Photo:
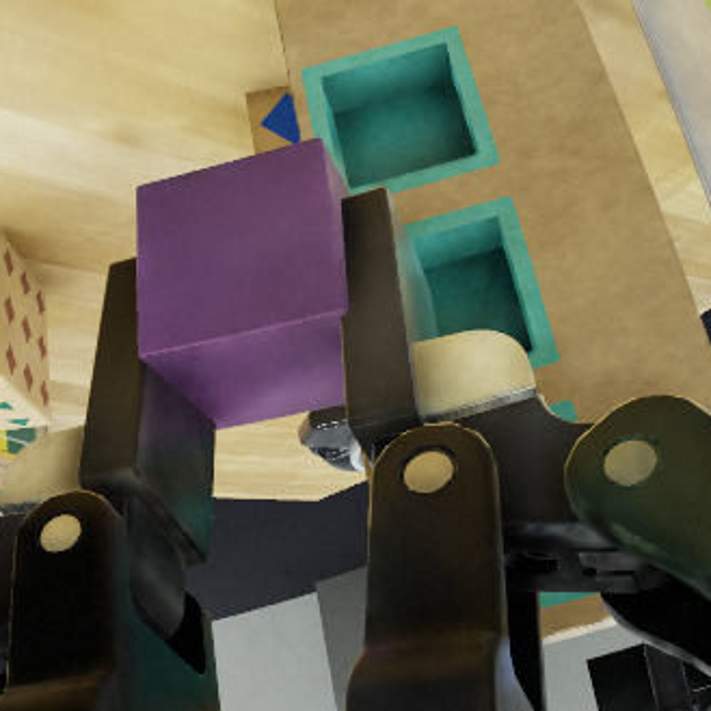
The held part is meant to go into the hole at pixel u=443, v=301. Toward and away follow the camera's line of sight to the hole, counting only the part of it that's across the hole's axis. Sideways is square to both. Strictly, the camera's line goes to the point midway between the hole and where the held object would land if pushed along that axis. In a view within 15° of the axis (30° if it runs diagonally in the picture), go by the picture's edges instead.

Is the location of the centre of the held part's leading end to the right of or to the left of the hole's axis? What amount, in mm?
22.9 mm left
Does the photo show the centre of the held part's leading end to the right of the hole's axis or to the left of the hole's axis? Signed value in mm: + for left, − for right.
22.9
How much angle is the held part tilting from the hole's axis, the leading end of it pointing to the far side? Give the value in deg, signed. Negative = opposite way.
-7.1
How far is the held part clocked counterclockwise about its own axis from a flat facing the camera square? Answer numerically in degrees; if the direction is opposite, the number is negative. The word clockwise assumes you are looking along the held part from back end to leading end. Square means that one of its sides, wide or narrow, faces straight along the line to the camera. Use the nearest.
-26.0
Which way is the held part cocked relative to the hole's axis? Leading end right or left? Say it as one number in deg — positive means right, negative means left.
1.9
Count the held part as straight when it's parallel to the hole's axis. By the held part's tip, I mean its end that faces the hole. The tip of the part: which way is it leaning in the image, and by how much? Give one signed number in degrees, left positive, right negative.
-1.9°
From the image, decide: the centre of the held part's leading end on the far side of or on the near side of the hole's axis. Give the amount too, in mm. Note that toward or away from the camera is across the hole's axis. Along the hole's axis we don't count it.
13.1 mm to the near side
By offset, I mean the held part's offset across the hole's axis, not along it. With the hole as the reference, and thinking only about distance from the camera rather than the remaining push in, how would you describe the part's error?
Closer to the camera than the target
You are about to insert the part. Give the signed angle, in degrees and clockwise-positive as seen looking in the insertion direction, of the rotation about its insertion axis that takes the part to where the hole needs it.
-1.5°
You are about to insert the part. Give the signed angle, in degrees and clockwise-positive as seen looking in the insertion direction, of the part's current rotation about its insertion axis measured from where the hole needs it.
+1.5°
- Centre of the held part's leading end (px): (296, 331)
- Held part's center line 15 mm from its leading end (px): (261, 283)
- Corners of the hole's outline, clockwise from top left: (355, 254), (498, 215), (537, 349), (384, 390)
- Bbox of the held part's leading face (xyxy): [206, 233, 399, 431]
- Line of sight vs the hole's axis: 21.4 deg
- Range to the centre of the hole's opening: 19.9 cm
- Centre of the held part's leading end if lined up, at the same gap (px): (407, 187)
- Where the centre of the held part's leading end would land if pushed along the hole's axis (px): (358, 416)
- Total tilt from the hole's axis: 7.4 deg
